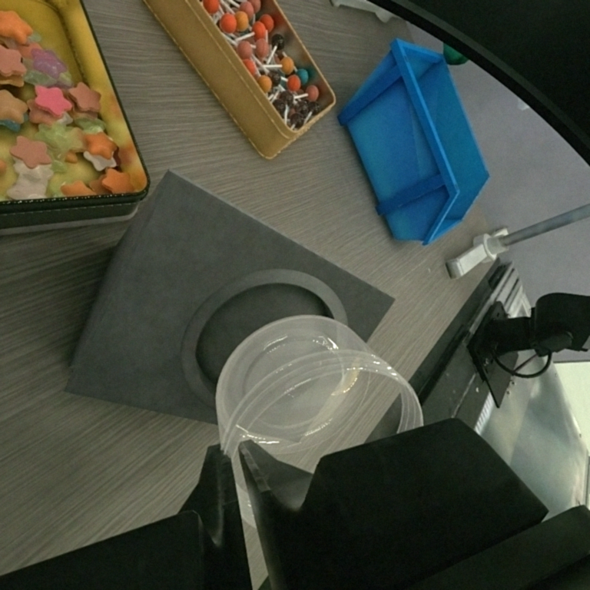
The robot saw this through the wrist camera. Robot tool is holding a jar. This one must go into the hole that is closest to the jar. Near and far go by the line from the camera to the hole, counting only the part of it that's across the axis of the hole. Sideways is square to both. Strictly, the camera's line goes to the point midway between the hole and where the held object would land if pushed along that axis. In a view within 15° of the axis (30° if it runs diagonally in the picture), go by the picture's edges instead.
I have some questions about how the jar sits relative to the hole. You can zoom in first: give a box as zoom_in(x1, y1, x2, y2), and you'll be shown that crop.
zoom_in(100, 210, 370, 480)
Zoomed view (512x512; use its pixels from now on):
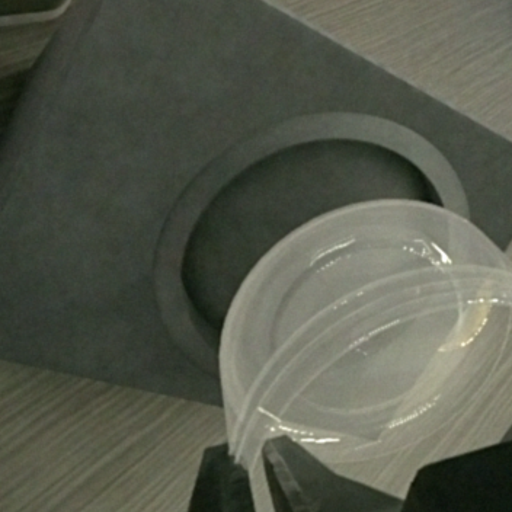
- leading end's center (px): [368, 325]
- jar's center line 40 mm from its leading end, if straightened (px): [424, 436]
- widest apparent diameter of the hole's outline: 279 px
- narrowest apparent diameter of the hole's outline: 225 px
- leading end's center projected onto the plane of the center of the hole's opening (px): [346, 282]
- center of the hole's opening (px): [323, 266]
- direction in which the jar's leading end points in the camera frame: [-0.29, -0.34, 0.89]
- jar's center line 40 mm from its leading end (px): [420, 430]
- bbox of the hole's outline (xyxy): [181, 139, 448, 376]

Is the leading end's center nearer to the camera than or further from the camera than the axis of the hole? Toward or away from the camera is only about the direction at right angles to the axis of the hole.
further

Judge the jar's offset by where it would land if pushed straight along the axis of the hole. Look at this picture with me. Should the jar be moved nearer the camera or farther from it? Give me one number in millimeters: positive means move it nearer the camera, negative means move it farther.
+9.2 mm

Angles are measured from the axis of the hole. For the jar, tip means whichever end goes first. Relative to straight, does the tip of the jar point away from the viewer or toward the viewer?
away
